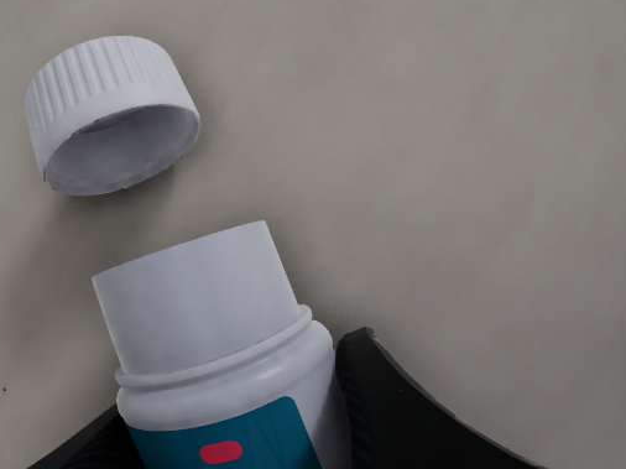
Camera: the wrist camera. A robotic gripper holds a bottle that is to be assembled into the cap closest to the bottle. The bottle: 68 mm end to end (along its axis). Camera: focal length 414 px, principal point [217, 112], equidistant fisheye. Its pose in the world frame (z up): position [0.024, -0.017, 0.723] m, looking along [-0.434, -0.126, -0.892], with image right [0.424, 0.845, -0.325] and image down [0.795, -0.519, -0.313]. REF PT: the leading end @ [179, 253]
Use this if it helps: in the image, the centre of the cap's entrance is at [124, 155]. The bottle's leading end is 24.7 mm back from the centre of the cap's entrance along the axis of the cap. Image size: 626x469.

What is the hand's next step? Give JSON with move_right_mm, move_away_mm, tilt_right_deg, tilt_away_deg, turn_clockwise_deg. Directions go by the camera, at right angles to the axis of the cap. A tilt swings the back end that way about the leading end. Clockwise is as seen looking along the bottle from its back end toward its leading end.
{"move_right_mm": -2.5, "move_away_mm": 8.8, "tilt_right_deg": 5, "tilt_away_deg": -6, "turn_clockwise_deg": 0}
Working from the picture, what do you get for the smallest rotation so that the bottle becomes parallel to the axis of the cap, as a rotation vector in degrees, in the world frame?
[0, -4, 7]
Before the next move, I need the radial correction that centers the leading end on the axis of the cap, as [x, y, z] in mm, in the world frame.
[0.0, -5.7, -7.1]
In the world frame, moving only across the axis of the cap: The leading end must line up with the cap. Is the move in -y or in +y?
-y
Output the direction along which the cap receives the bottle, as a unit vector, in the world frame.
[-1.00, 0.00, 0.00]
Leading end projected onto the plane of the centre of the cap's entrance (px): [128, 132]
